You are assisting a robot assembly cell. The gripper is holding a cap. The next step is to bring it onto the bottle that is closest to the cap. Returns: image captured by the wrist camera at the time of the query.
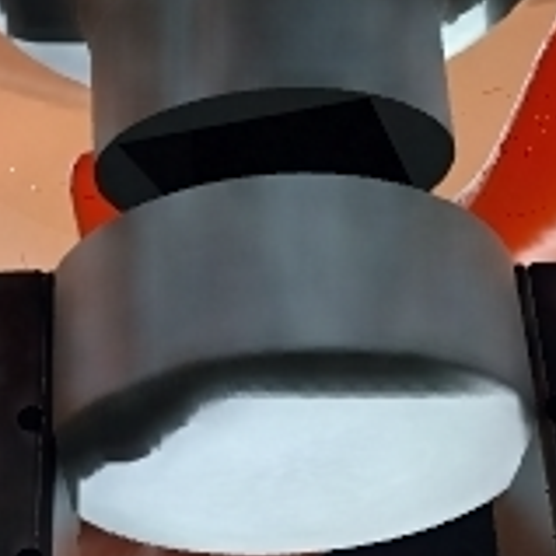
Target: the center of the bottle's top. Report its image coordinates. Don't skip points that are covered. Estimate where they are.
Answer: (275, 172)
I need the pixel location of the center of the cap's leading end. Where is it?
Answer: (280, 308)
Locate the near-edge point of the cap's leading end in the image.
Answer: (270, 174)
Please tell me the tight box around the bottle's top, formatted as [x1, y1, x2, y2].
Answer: [93, 87, 456, 239]
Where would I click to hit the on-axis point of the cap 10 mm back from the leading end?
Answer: (288, 416)
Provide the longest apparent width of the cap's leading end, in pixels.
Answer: 471 px
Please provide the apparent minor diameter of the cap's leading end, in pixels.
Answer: 236 px
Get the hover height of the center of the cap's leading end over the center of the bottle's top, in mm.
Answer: 11.7 mm
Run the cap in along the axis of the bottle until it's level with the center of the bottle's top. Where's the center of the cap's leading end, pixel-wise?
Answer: (270, 179)
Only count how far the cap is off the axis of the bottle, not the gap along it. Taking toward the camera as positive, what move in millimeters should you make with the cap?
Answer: 1.5 mm
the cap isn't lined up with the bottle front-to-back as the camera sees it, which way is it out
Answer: back, away from the camera
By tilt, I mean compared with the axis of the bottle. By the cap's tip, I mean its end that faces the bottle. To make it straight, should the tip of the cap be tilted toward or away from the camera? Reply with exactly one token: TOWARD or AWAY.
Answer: TOWARD
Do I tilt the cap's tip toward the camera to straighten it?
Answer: Yes.
